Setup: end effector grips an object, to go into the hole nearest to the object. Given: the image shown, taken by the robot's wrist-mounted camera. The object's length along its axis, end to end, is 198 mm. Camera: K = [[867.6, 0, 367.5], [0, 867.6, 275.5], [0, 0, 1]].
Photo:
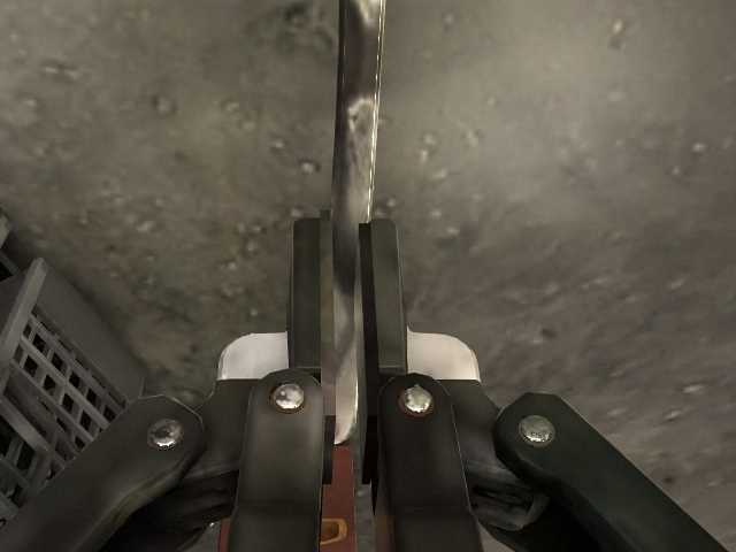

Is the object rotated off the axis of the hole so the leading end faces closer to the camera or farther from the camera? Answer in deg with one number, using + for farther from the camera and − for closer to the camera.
12.3

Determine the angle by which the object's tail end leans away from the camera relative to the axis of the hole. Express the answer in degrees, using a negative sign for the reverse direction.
-12.3

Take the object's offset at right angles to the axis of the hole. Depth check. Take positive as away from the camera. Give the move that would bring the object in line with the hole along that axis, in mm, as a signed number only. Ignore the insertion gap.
-3
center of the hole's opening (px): [308, 532]
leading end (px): [332, 441]
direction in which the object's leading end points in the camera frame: [-0.06, 0.67, 0.74]
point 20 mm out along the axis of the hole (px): [310, 484]
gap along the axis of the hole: 34 mm
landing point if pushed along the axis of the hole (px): [327, 525]
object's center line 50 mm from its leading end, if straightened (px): [340, 287]
